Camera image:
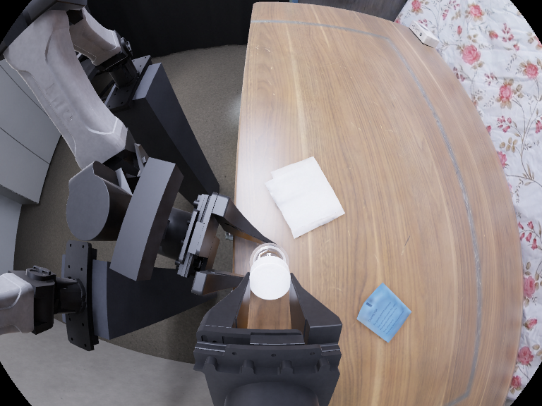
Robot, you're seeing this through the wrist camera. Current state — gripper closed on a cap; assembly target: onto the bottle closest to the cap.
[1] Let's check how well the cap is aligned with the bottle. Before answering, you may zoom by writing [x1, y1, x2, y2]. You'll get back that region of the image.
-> [230, 230, 330, 330]
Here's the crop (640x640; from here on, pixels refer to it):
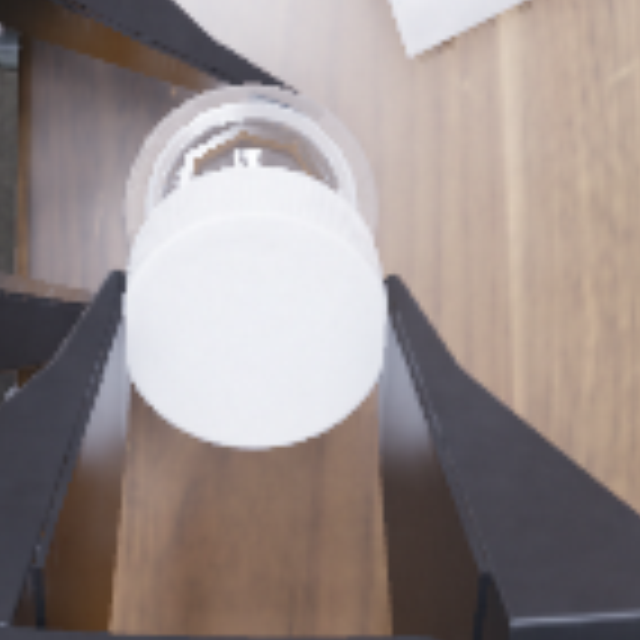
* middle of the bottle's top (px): (252, 202)
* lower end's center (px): (254, 281)
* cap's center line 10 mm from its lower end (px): (254, 311)

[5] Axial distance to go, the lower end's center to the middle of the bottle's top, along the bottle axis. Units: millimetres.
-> Hard to tell when looking along the axis: about 12 to 36 mm. A side view would settle it.
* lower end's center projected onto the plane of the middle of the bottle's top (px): (252, 280)

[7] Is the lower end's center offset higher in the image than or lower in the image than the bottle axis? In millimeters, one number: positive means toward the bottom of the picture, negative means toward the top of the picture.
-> 13

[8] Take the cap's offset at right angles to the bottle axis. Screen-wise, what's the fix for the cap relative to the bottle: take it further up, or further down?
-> Take it further up on the screen.

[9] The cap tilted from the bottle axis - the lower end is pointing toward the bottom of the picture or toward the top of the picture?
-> up

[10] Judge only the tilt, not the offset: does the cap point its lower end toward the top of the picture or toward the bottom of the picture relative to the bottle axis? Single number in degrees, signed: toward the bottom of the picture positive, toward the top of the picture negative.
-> -24
